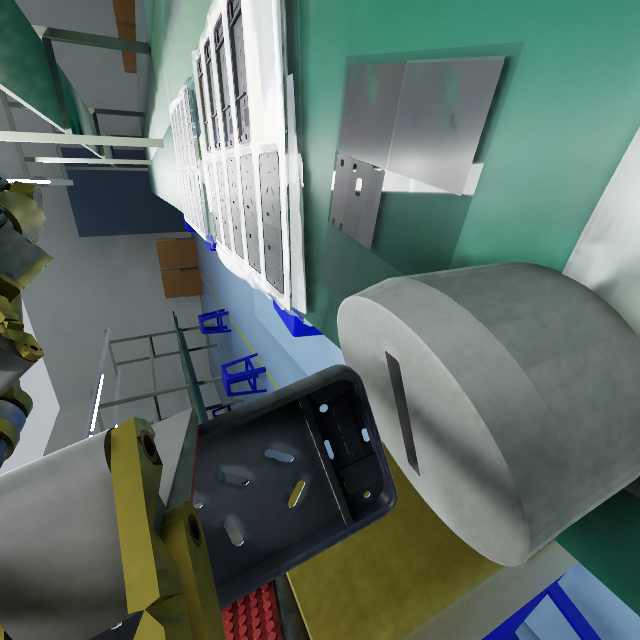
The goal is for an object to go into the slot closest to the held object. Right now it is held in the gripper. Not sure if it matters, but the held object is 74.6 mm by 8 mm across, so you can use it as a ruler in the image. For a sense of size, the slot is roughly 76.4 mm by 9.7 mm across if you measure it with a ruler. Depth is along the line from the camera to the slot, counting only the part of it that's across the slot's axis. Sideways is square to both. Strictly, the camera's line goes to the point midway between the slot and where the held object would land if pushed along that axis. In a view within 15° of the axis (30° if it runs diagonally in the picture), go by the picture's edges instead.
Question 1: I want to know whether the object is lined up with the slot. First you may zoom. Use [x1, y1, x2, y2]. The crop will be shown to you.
[140, 240, 460, 560]
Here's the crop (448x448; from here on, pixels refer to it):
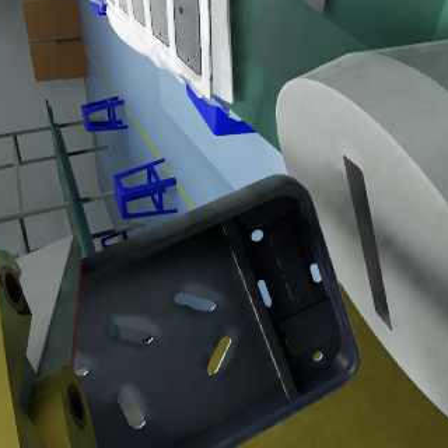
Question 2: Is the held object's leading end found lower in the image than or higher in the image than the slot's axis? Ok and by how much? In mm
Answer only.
0.5 mm higher
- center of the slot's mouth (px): [370, 252]
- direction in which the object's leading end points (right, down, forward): [0.90, -0.37, 0.22]
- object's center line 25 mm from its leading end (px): [260, 310]
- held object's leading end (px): [332, 273]
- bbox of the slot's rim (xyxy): [342, 153, 392, 332]
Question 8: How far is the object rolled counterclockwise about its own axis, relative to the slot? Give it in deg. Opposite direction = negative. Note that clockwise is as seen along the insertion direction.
15
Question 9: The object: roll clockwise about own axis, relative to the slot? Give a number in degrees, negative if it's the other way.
-15
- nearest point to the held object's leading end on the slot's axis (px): [332, 275]
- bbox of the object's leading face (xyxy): [297, 175, 365, 364]
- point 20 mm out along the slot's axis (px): [317, 284]
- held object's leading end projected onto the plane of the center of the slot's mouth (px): [370, 250]
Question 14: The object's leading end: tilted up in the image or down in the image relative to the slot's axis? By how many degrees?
4° down
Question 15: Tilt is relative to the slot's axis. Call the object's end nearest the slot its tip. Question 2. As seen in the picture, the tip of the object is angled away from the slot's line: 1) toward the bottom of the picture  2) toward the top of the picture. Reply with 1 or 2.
1
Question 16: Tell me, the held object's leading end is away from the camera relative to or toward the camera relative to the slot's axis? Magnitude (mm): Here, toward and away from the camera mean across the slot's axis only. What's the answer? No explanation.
1.8 mm toward
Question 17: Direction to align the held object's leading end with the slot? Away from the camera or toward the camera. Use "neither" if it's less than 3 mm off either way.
neither
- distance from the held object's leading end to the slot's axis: 1.9 mm
